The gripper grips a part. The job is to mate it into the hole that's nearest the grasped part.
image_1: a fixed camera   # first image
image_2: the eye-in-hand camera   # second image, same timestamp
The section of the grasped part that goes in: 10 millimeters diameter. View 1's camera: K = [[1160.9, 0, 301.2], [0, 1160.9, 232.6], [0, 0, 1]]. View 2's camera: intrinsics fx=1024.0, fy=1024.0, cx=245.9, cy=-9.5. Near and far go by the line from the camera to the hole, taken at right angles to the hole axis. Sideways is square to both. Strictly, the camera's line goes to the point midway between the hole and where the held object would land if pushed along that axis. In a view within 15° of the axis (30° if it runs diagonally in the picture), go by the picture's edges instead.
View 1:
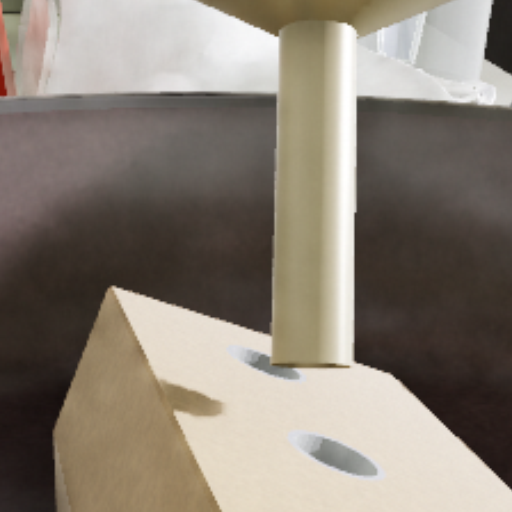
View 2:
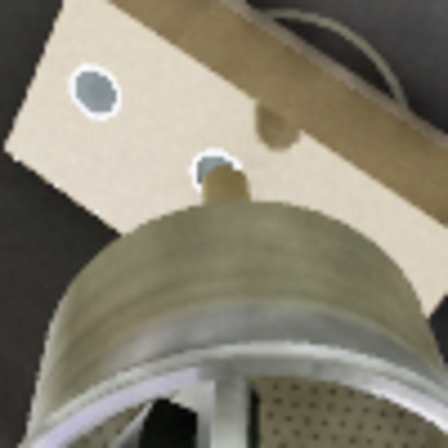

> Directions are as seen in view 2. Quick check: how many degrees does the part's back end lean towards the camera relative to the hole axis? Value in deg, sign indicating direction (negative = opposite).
+18
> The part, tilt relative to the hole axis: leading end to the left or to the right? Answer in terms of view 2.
Left
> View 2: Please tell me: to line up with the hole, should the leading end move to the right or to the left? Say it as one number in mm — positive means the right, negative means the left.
-2.4
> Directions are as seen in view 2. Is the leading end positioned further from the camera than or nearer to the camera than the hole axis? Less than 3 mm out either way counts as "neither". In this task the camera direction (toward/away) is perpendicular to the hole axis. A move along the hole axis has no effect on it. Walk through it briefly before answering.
View 2: leading end at (225,186), hole at (218,177)
View 1: leading end at (311,365), hole at (336,454)
Let g be the gap along the axis, d the offset away from view 2's camera, and s the offset to the right in view 2
s ≈ 2.4 mm
In view 2 it looks 0.5 mm out along the axis: 0.63 g + 0.78 d - 0.01 s = 0.5
In view 1 it looks 8.7 mm out along the axis: 0.96 g + 0.08 d + 0.26 s = 8.7
Solving: g = 9.0 mm, d = -6.6 mm
Answer: Nearer
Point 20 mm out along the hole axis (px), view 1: (398,304)
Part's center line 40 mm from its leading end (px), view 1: (317,53)
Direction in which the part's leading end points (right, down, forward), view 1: [-0.02, 0.98, -0.19]
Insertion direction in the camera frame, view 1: [-0.37, 0.92, 0.11]
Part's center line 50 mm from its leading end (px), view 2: (237,343)
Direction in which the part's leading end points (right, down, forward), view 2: [-0.06, -0.31, 0.95]
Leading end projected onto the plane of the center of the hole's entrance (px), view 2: (242,166)
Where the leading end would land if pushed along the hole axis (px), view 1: (284,431)
